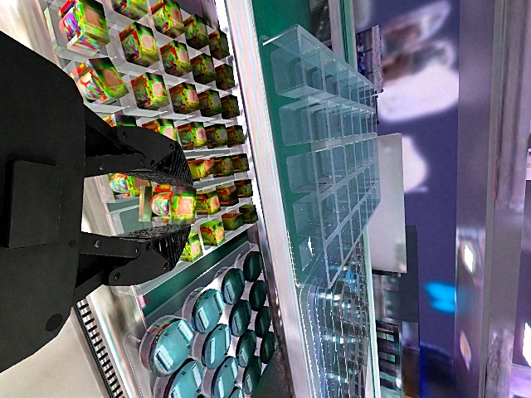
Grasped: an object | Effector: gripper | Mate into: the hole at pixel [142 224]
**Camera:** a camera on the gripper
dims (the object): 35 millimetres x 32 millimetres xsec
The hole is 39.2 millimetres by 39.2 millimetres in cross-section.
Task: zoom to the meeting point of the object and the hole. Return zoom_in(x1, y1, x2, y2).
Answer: zoom_in(80, 150, 220, 290)
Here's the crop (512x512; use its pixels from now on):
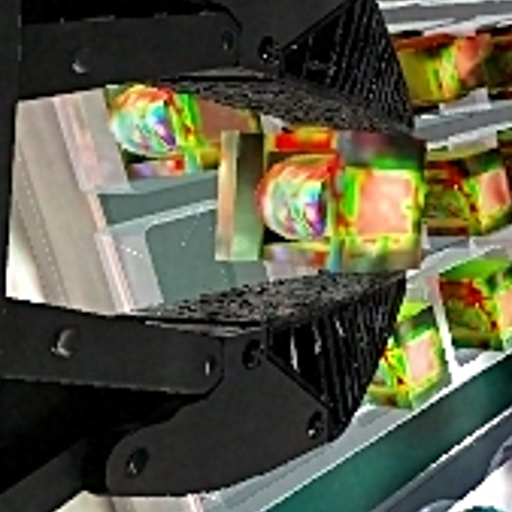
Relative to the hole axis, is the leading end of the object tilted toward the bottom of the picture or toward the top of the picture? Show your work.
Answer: Leading end at [278, 196]
50 mm back along its center line: [382, 202]
If it were straight, that would be at [405, 189]
The difference has a component of 13.6 px toward the bottom of the picture
At about 4.19 px/mm, that's 13.6 / 4.19 = 3.2 mm
Its tail end leans asin(3.2 / 50) = 4° that way, so its leading end points toward the top of the picture
=> up
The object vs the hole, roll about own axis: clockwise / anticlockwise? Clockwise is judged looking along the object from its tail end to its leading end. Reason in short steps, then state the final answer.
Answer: Across its leading end, its midline runs from [276, 243] to [281, 149]
Matched to the hole, that would run from [289, 241] to [267, 150]
So it's rolled about 16° clockwise
=> clockwise
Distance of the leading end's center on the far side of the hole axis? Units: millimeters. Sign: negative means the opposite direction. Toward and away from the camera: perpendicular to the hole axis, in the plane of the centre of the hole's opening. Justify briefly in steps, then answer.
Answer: Leading end at [278, 196], hole at [229, 270]
Gap along the axis ≈ 36.2 mm
Pushed straight in, it lands at [204, 200]
Its miss has a component of 27.4 px nearer to the camera
Scale that way ≈ 3.36 px/mm
Offset = 27.4 / 3.36 = 8.2 mm
=> -8.2
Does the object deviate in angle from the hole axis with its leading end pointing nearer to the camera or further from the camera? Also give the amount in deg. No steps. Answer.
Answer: further, 7°
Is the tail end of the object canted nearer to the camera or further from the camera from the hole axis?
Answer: nearer
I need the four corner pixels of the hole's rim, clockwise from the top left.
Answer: [140, 226], [273, 190], [304, 308], [180, 361]
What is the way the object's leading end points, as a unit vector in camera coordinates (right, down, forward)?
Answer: [-0.80, -0.02, 0.61]
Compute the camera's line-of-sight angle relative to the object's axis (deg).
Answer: 26°
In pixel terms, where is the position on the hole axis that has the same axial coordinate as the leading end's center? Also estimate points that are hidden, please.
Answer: [304, 272]
